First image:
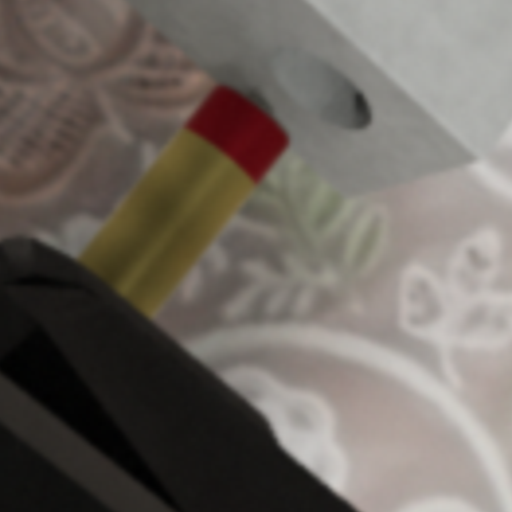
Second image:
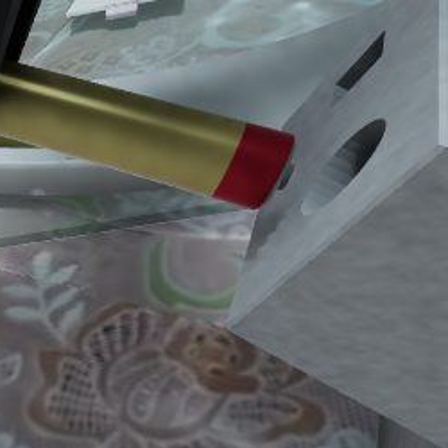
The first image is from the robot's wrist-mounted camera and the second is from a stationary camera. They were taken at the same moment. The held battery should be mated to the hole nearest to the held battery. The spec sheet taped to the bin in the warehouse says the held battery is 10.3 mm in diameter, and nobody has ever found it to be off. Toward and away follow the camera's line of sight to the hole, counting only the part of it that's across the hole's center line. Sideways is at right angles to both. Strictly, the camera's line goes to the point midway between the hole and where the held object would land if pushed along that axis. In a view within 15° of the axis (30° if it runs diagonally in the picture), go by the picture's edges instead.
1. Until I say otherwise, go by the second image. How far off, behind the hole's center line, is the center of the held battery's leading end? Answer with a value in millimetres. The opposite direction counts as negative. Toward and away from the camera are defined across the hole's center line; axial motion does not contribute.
+5
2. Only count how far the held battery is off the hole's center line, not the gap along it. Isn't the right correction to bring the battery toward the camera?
Yes
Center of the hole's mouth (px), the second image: (340, 168)
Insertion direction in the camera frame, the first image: [0.58, -0.76, 0.30]
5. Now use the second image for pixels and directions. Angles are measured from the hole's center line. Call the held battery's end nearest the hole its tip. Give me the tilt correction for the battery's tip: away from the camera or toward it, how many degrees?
Away from the camera, 4.0°
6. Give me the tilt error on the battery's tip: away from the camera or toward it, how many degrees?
Toward the camera, 4.0°
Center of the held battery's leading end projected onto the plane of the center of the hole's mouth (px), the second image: (309, 188)
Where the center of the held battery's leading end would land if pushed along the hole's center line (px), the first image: (278, 80)
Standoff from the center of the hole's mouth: 3 mm
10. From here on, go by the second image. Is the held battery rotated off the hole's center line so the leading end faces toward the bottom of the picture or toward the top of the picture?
Up
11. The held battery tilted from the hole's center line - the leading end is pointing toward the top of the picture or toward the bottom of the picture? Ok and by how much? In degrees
11.0 deg up
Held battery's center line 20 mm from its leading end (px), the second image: (137, 135)
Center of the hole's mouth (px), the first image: (319, 88)
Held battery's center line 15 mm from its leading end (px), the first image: (175, 211)
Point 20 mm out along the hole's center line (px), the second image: (192, 94)
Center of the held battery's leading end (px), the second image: (287, 177)
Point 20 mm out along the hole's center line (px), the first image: (210, 234)
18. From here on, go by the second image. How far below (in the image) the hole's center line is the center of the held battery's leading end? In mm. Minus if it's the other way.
+4
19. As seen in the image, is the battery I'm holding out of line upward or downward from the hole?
downward
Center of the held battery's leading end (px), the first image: (262, 101)
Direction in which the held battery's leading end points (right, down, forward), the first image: [0.62, -0.78, 0.11]
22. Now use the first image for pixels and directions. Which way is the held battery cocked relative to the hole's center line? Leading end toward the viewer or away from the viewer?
Toward
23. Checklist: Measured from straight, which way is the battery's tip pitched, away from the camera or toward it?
The tip is pitched 11.6° toward the camera.
